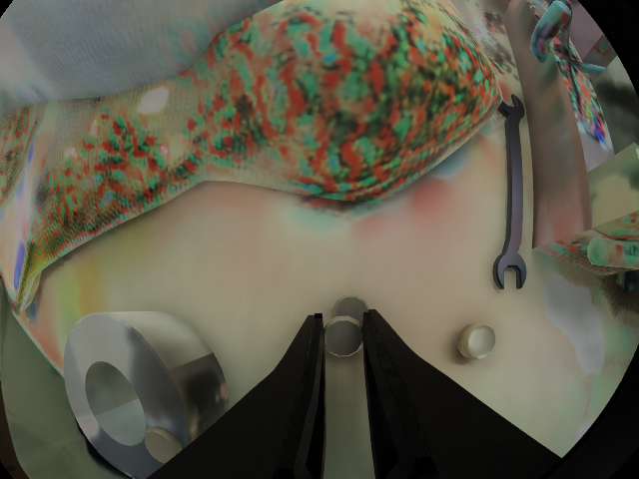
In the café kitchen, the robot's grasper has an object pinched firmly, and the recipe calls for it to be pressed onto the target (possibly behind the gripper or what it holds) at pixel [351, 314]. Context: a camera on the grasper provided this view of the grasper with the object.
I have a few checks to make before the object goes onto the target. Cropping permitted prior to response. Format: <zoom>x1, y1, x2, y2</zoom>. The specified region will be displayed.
<zoom>270, 250, 410, 390</zoom>
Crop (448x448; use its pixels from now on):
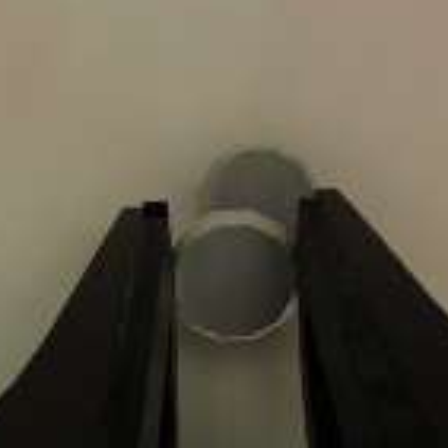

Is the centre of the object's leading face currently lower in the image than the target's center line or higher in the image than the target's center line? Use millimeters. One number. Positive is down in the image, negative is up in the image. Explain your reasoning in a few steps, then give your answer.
Leading end at x=233, y=271, target at x=259, y=203
Gap along the axis ≈ 6.2 mm
Pushed straight on, it lands at x=233, y=264
Its miss has a component of 60.2 px down in the image
Scale that way ≈ 7.63 px/mm
Offset = 60.2 / 7.63 = 7.9 mm
=> 7.9

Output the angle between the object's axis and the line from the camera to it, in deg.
16

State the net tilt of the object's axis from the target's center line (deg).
8
